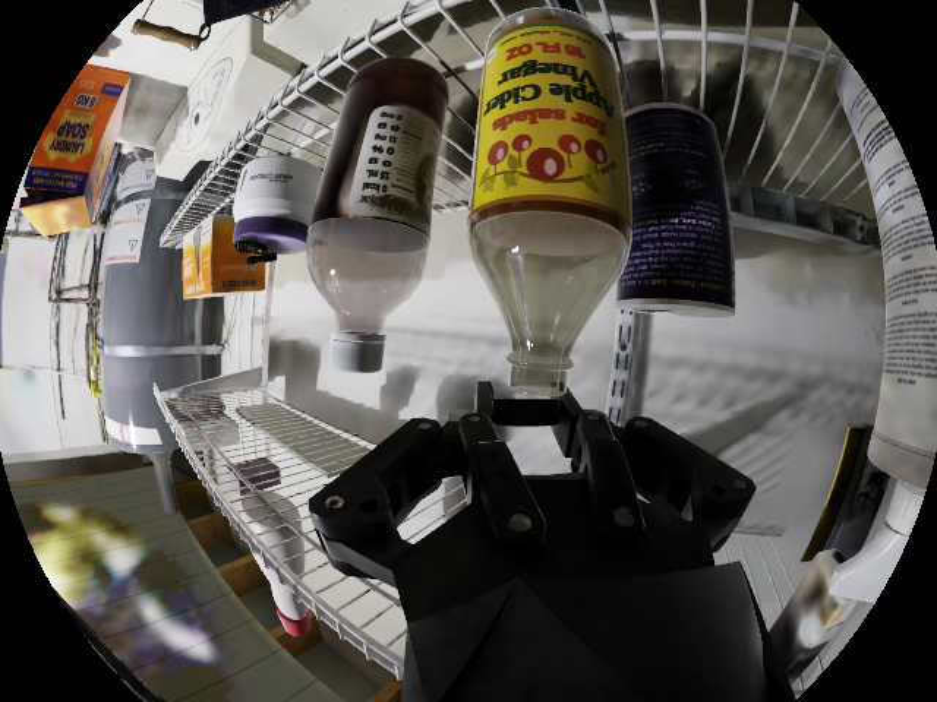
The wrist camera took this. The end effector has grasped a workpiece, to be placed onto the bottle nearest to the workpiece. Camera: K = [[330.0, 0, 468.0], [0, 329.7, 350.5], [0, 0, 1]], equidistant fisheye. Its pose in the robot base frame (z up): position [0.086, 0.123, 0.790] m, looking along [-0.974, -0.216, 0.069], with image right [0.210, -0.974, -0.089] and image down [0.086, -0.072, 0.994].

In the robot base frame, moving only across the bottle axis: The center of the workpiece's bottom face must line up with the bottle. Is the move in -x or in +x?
+x
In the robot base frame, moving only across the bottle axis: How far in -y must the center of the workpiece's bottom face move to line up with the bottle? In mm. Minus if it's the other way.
-1
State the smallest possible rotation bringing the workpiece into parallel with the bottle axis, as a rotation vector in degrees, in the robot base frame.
[-1, -14, 0]
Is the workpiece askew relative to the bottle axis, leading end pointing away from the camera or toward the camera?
Away
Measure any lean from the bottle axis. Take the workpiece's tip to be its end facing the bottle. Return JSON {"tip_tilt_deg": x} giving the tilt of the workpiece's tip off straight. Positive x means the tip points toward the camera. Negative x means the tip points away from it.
{"tip_tilt_deg": -13}
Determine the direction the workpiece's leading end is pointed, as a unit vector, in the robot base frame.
[-0.24, 0.01, -0.97]
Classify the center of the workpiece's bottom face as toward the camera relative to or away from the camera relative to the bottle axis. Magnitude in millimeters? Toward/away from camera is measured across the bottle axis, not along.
Can't tell exactly from this view: somewhere between 2 mm toward and 13 mm away. A closer look or another angle would help.
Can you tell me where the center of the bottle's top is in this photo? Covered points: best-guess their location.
(536, 390)
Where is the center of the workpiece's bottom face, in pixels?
(526, 399)
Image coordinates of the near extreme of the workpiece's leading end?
(525, 398)
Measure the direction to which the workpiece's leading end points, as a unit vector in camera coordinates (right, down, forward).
[0.02, -0.99, 0.17]
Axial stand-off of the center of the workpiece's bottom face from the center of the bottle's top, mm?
6 mm
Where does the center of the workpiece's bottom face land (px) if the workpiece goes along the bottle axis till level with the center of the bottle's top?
(528, 386)
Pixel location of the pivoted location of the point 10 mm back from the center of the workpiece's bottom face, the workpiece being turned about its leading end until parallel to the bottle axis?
(524, 420)
